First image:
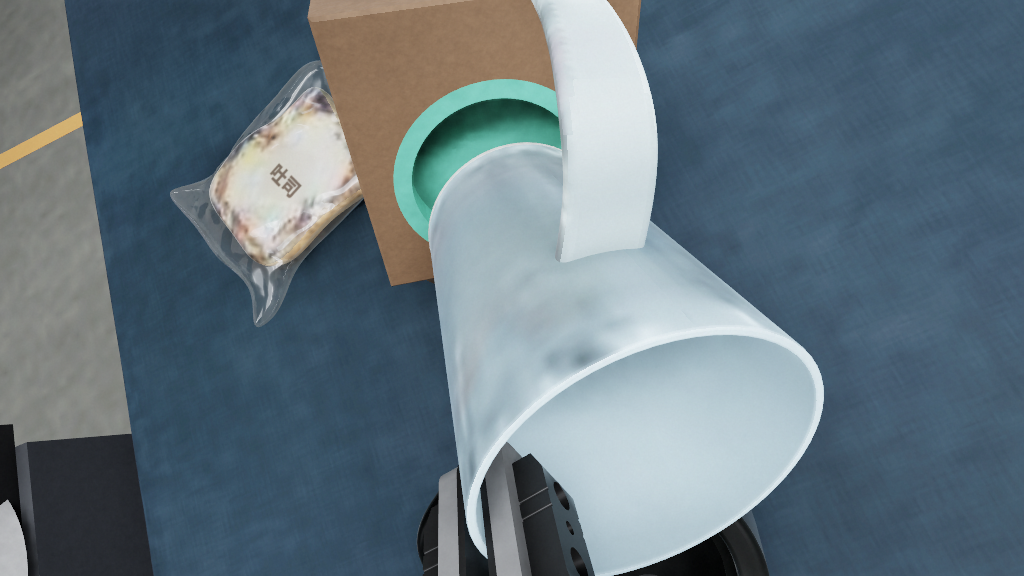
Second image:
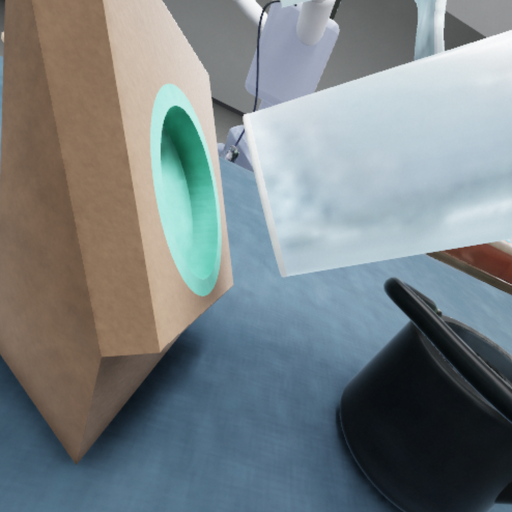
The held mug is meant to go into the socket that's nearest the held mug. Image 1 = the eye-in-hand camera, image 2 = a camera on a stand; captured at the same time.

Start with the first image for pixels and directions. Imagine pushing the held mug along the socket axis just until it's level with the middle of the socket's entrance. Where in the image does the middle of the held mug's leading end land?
[502, 186]

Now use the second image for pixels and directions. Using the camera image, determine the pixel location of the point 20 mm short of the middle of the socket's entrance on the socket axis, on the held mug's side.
[246, 193]

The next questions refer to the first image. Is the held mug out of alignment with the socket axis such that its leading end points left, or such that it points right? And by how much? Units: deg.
Left, 5.1°

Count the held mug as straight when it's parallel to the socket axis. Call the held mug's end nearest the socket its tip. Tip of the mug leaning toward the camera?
No

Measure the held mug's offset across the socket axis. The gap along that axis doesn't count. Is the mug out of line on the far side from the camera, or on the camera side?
On the far side from the camera, 3.8 mm.

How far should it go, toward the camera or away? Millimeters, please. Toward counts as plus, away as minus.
+3.8 mm

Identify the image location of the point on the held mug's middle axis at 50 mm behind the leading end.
[563, 312]

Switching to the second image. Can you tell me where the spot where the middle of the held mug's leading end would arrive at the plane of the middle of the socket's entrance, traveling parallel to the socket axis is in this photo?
[198, 207]

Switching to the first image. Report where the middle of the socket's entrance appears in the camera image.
[497, 179]

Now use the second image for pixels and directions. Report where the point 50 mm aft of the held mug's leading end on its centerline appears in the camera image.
[386, 172]

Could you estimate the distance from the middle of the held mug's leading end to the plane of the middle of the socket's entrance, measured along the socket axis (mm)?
26.5 mm

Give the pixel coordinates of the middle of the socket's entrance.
[195, 197]

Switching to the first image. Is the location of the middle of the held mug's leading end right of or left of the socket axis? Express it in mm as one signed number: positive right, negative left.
1.0

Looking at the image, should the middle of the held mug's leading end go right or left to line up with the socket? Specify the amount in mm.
Left, 1.0 mm

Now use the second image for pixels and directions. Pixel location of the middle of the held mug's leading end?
[263, 201]

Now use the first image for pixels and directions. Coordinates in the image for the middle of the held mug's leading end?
[517, 228]

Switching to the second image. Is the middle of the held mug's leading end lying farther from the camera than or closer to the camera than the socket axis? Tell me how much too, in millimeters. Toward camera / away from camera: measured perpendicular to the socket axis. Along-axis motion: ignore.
Farther, 1.4 mm

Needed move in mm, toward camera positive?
1.4 mm
